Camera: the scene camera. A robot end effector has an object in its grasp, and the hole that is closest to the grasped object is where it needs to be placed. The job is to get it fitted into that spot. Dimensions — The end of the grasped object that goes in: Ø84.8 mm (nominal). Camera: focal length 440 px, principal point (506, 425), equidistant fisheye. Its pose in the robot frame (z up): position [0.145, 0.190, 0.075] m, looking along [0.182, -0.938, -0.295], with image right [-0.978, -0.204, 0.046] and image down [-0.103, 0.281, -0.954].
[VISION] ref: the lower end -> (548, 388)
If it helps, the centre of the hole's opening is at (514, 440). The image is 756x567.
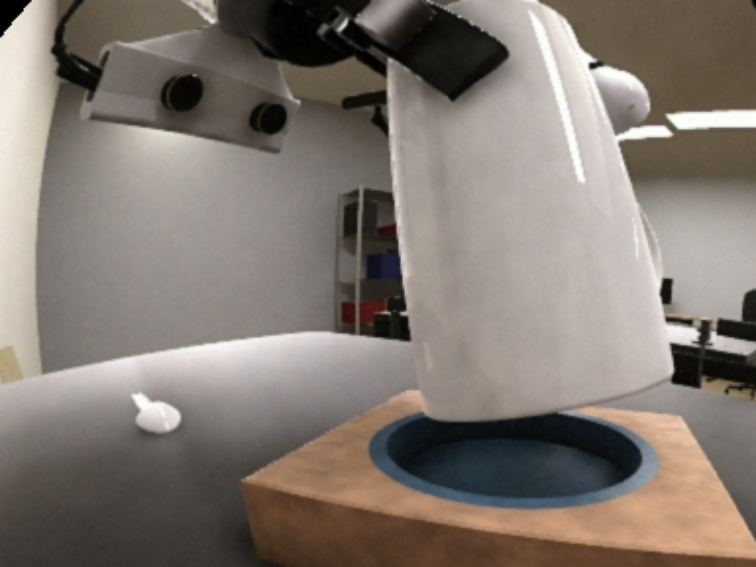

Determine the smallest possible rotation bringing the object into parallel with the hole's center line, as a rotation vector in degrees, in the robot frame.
[-2, -14, 0]
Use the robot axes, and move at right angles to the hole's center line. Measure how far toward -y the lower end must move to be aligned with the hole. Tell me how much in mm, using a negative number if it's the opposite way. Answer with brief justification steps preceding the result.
Move to the right ≈ -10.3 mm, along [-0.99, -0.13, 0.00]
Move away from the viewer ≈ -3.6 mm, along [0.13, -0.99, 0.00]
y: -10.3 × -0.13 + -3.6 × -0.99 = 4.9 mm
Answer: -4.9
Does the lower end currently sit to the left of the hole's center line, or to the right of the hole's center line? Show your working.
Lower end at (548, 388), hole at (514, 440)
Gap along the axis ≈ 18.1 mm
Pushed straight in, it lands at (544, 439)
Its miss has a component of 29.9 px to the right
Scale that way ≈ 2.9 px/mm
Offset = 29.9 / 2.9 = 10.3 mm
Answer: Right
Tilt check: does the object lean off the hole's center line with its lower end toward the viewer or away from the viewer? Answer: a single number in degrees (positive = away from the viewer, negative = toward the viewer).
-4
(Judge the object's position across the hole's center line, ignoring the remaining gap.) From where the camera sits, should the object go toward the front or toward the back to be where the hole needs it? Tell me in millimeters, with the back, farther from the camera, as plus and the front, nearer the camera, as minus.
-3.6 mm
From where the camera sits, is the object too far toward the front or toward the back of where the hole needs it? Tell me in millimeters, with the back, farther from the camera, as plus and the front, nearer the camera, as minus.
+3.6 mm
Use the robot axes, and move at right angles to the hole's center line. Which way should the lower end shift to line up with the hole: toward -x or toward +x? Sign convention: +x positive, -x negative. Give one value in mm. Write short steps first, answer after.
Move to the right ≈ -10.3 mm, along [-0.99, -0.13, 0.00]
Move away from the viewer ≈ -3.6 mm, along [0.13, -0.99, 0.00]
x: -10.3 × -0.99 + -3.6 × 0.13 = 9.7 mm
Answer: 9.7
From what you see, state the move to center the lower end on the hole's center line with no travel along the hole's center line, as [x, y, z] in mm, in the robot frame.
[9.7, 5.0, 0.0]
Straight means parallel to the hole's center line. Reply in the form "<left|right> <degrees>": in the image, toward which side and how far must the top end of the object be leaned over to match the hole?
right 13
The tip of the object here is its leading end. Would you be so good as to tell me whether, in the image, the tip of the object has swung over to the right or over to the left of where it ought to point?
It has swung 13° over to the right.
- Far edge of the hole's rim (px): (520, 408)
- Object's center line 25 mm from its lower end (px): (535, 315)
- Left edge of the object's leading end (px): (427, 409)
